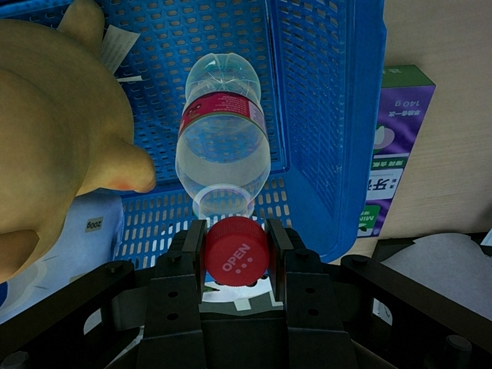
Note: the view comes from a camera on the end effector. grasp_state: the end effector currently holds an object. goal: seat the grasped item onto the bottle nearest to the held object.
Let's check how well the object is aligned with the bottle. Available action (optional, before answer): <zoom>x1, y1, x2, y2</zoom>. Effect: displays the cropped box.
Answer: <zoom>160, 150, 290, 280</zoom>
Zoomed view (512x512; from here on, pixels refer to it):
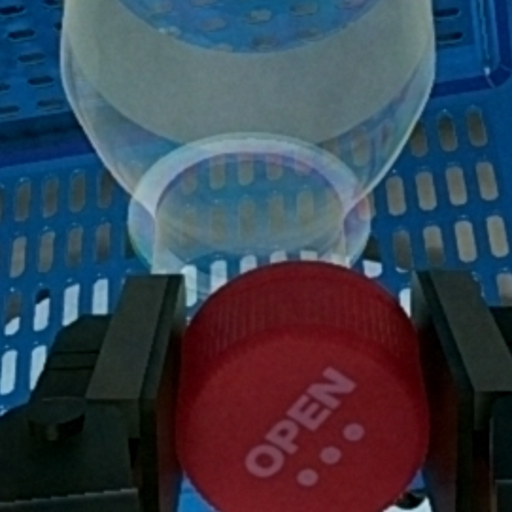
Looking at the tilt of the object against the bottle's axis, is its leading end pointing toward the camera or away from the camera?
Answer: Away
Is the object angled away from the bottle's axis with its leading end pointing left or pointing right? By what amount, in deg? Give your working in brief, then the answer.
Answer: Leading end at (300, 365)
10 mm back along its center line: (302, 414)
If it were straight, that would be at (302, 436)
The difference has a component of 0.5 px left
At about 8.85 px/mm, that's 0.5 / 8.85 = 0.1 mm
Its rear end leans asin(0.1 / 10) = 1° that way, so its leading end points right
Answer: 1° right
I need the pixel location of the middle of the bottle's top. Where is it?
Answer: (249, 228)
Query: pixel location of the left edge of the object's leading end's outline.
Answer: (178, 368)
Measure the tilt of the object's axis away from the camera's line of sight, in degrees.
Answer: 33
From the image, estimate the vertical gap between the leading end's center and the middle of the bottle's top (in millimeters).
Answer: 22.7
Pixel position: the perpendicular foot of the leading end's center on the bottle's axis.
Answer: (250, 367)
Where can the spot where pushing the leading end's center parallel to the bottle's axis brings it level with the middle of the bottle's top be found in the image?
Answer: (295, 226)
